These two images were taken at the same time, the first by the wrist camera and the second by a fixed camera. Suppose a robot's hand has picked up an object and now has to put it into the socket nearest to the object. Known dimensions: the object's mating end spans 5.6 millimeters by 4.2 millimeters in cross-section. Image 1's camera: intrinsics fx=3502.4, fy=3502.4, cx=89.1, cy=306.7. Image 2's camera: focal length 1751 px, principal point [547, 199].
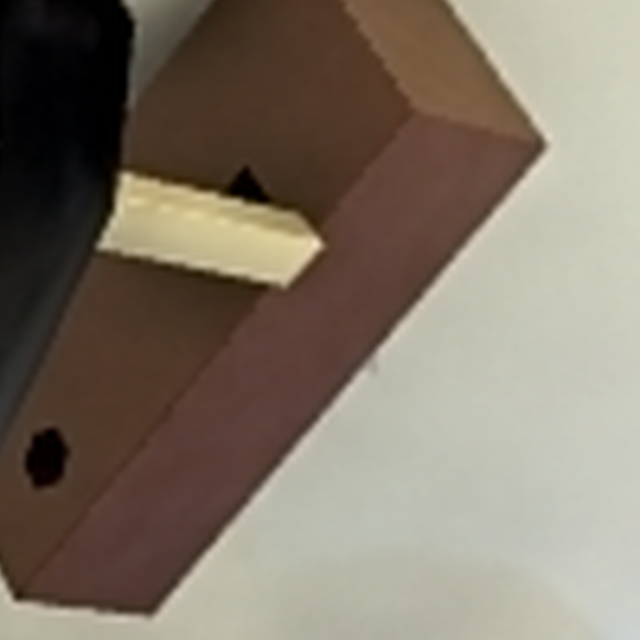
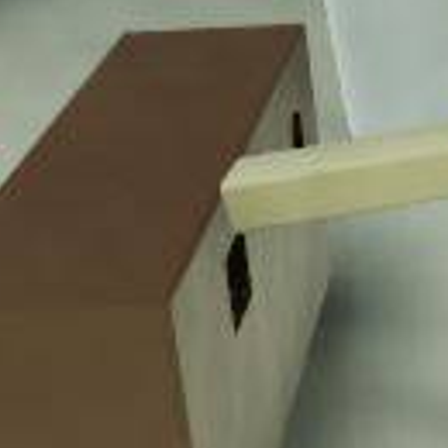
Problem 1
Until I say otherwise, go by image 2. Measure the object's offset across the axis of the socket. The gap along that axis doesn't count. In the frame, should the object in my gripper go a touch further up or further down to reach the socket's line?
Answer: down
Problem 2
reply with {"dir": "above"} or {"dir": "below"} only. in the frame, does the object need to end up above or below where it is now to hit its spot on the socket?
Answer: {"dir": "below"}
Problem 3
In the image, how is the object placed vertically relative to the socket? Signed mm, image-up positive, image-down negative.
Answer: +6 mm
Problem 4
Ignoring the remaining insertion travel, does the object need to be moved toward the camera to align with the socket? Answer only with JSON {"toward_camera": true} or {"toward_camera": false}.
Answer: {"toward_camera": false}
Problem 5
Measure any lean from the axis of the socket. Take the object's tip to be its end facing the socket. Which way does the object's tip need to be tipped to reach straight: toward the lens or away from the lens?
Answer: Toward the lens, by 10°.
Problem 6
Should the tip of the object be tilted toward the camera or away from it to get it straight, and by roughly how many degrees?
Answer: Toward the camera, 10°
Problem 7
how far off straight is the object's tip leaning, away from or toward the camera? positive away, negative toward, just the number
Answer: +10°
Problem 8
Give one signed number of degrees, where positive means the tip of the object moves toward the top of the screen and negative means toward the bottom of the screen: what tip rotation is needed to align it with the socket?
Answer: 6
